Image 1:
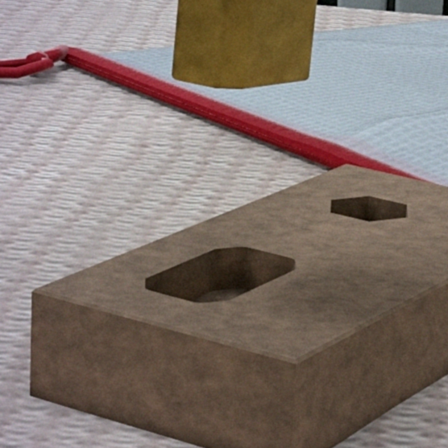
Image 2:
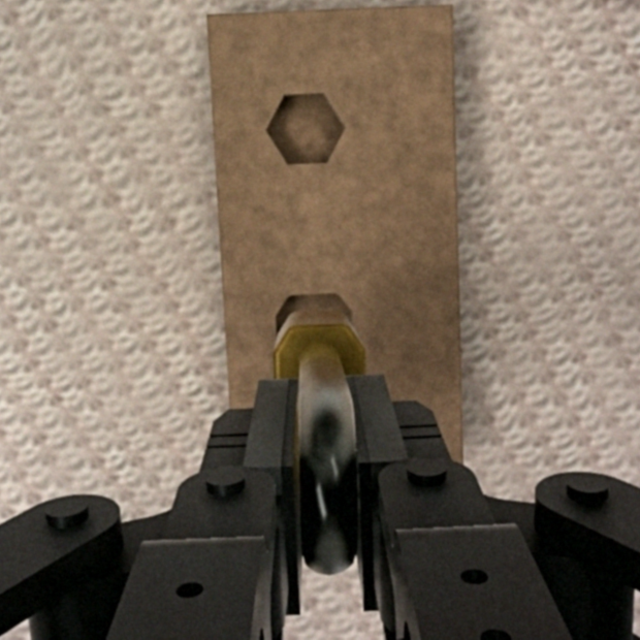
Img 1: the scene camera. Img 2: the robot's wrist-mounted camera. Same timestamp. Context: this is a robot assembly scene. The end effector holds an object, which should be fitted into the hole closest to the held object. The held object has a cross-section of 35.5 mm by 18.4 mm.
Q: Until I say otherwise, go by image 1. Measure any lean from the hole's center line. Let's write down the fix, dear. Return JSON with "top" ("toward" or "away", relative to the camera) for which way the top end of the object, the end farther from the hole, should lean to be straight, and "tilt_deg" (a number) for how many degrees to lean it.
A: {"top": "toward", "tilt_deg": 4.9}

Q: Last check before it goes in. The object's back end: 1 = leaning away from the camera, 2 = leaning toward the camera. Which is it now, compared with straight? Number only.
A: 1

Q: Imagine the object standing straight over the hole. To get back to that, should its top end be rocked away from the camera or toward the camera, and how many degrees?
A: Toward the camera, 4.9 degrees.

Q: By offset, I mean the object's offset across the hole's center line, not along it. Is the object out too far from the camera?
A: Yes

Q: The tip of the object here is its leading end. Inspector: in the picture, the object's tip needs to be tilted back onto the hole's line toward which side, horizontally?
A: Right

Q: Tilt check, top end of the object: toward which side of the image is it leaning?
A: Right

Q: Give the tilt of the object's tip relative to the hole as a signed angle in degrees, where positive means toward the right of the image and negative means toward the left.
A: -2.6°

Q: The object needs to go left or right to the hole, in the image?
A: Left

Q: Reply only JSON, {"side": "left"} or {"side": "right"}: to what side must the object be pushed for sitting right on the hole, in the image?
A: {"side": "left"}

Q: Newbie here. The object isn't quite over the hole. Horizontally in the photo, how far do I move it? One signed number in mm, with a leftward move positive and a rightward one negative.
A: +2.2 mm
